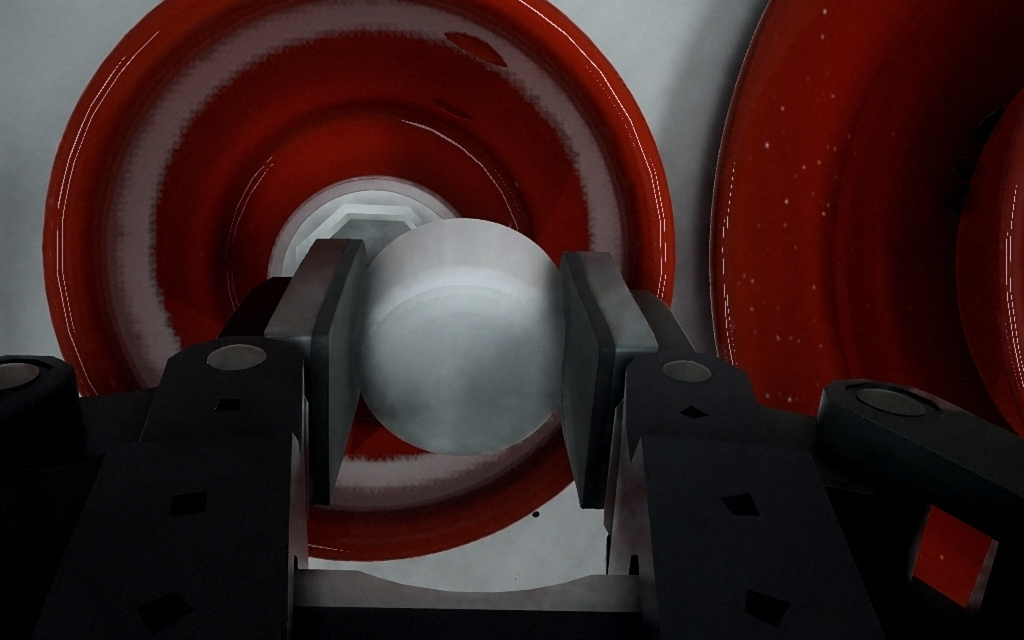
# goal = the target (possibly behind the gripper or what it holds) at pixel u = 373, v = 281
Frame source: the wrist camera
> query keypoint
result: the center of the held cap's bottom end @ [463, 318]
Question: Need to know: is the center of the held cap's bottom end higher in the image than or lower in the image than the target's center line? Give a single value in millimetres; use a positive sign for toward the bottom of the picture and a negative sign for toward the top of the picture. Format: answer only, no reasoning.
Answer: 5.6
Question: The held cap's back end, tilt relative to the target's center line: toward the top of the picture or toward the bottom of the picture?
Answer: Down
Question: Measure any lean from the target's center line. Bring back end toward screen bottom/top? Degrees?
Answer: Toward screen top, 26°
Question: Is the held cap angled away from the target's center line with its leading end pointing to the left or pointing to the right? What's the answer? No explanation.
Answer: Right
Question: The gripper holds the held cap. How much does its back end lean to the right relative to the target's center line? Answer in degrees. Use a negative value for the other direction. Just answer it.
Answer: -5
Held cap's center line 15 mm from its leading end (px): [463, 371]
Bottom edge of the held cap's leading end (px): [463, 408]
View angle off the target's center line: 1 degree
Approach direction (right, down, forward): [-0.15, -0.04, 0.99]
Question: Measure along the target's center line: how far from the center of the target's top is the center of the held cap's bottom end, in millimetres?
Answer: Hard to tell when looking along the axis: probably 0 to 15 mm. A look from the side would help.
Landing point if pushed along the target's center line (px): [457, 316]
